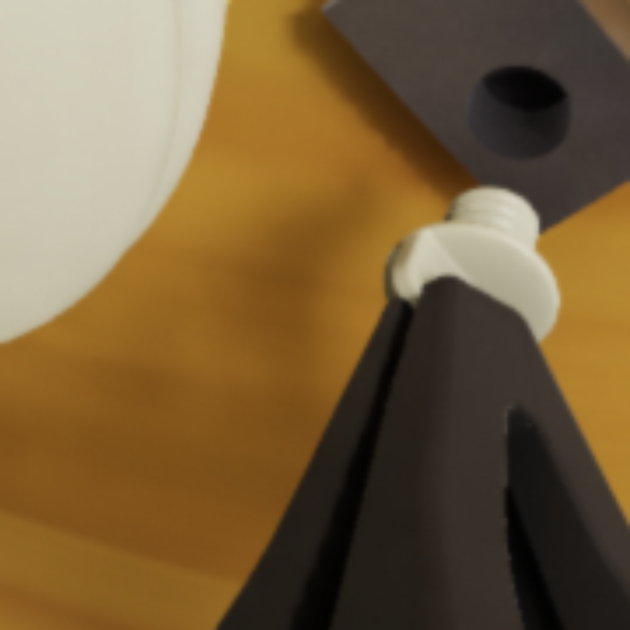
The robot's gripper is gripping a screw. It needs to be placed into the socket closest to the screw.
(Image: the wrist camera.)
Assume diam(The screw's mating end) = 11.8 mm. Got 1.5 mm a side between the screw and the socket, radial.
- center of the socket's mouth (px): (518, 114)
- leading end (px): (495, 218)
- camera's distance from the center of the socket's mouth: 13.8 cm
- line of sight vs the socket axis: 30°
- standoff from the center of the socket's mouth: 17 mm
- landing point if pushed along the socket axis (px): (509, 149)

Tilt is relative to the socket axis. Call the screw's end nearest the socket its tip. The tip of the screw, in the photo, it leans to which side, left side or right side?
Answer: right

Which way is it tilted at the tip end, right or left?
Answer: right

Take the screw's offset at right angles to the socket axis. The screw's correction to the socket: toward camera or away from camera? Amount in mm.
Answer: Toward camera, 6 mm.

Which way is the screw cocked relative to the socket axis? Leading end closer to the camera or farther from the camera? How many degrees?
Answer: 1° closer
